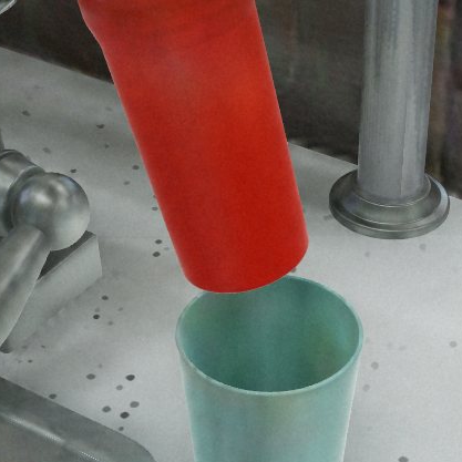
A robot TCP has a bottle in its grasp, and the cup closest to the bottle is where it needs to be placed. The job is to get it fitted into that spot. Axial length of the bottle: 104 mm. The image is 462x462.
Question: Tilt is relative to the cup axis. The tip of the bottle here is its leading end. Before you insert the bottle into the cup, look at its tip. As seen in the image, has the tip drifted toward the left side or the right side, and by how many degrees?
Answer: The right side, 14 degrees
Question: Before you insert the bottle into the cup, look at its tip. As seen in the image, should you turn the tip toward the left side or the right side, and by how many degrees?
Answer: The left side, 14 degrees
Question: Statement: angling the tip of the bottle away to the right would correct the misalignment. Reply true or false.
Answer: false
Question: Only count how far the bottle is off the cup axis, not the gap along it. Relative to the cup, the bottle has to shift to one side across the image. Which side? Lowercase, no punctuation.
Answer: right
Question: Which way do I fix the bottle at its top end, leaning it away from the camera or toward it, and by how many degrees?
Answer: Toward the camera, 4°
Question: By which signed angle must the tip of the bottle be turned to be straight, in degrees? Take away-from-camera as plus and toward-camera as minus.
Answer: +4°
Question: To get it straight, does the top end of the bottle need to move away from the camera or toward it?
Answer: Toward
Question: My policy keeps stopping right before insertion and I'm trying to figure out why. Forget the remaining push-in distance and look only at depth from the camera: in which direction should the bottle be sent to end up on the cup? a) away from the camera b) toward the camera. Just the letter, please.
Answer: a
